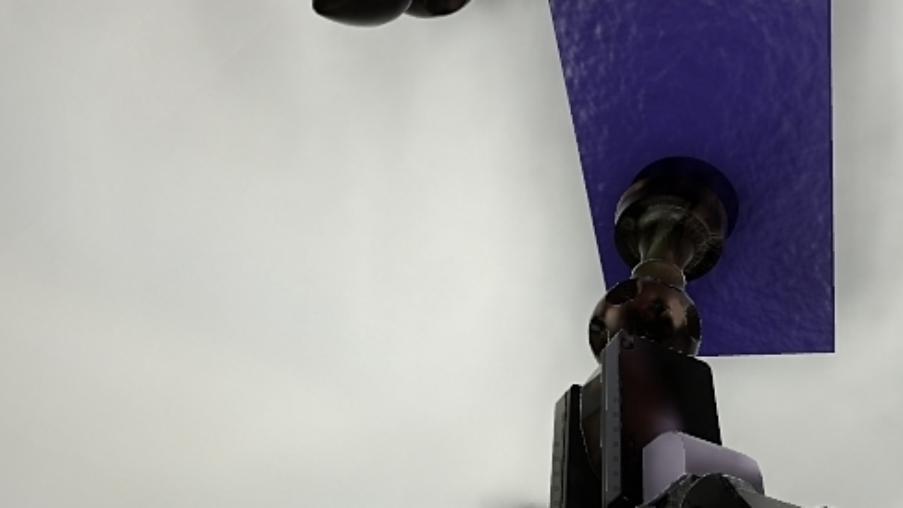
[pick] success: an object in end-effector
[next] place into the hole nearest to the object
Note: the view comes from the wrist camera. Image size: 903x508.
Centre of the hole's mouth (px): (682,208)
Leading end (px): (672,220)
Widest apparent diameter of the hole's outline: 113 px
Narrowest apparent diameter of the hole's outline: 99 px
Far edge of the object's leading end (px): (663,263)
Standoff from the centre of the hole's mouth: 8.1 mm
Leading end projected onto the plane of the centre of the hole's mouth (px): (675,206)
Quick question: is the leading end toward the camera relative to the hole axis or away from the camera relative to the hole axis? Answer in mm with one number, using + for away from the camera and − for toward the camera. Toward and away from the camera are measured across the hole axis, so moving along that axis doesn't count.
-0.1
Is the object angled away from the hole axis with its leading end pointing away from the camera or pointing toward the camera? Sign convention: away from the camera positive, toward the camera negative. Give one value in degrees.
-5
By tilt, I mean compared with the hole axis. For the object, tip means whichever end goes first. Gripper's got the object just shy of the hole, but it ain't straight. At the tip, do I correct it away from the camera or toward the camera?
Away
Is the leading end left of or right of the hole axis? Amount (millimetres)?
Left, 1.9 mm
